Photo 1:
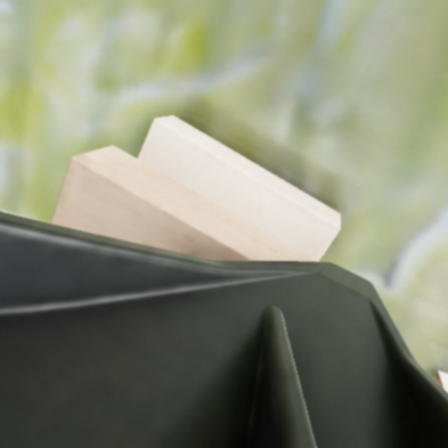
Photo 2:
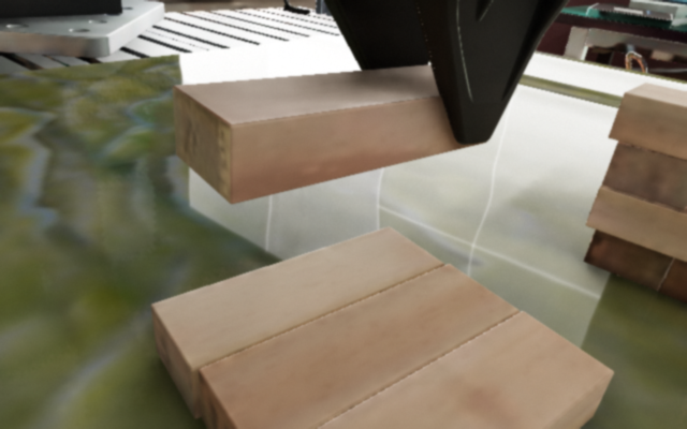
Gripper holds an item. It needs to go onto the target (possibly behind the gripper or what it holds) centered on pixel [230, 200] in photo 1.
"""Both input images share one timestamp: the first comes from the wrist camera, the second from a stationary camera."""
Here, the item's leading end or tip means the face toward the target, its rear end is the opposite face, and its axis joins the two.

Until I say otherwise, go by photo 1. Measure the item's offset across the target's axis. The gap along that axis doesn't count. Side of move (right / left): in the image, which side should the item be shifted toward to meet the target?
Left
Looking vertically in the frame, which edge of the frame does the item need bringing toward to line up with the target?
The top edge
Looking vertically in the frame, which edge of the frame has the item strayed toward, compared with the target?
The bottom edge
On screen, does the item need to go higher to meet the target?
Yes
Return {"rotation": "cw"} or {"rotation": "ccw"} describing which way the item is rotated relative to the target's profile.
{"rotation": "ccw"}
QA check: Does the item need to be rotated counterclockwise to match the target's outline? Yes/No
No
